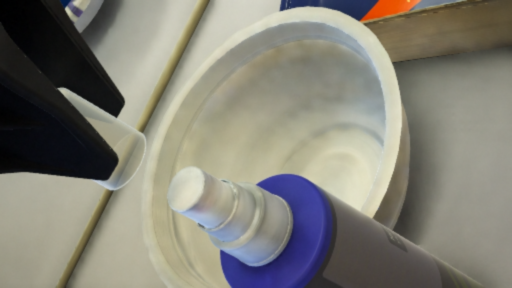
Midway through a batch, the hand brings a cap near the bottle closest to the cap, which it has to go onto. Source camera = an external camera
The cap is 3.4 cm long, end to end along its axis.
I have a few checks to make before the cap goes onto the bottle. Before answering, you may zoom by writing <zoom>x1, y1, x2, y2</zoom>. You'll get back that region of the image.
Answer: <zoom>40, 100, 220, 280</zoom>
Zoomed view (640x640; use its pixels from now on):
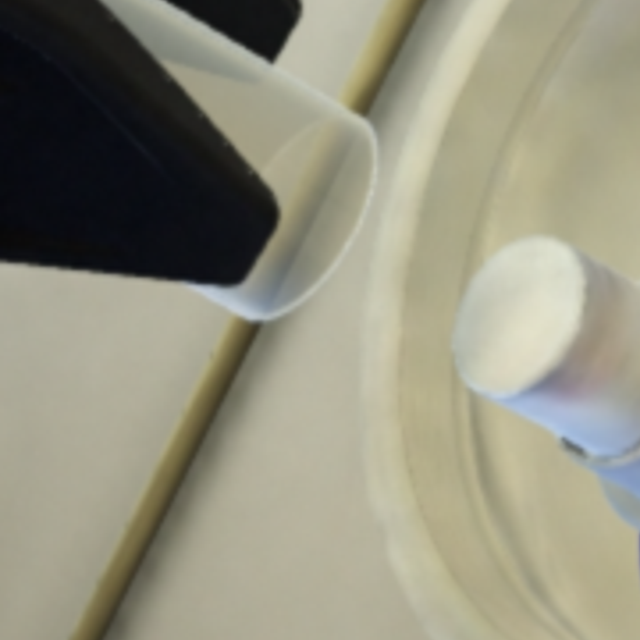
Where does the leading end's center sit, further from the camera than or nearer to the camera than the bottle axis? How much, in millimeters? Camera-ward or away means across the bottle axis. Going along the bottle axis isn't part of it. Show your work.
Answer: Leading end at (301, 216), bottle at (514, 313)
Gap along the axis ≈ 28.9 mm
Pushed straight on, it lands at (498, 322)
Its miss has a component of 9.6 px further from the camera
Scale that way ≈ 6.8 px/mm
Offset = 9.6 / 6.8 = 1.4 mm
So: further, 1.4 mm
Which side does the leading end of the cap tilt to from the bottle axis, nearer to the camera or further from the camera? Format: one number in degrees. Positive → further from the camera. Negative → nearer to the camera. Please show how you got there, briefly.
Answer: If it were straight, the cap would be seen about 50° from end-on
It's seen about 61° from end-on
Its tail end leans 61 - 50 = 11° further from the camera, so its leading end points nearer to the camera
So: -11
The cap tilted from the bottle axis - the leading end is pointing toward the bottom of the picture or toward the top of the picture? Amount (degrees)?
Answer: down, 2 deg
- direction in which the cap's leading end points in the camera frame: [0.71, 0.45, 0.55]
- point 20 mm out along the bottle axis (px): (380, 240)
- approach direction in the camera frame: [0.61, 0.37, 0.70]
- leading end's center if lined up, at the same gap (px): (317, 206)
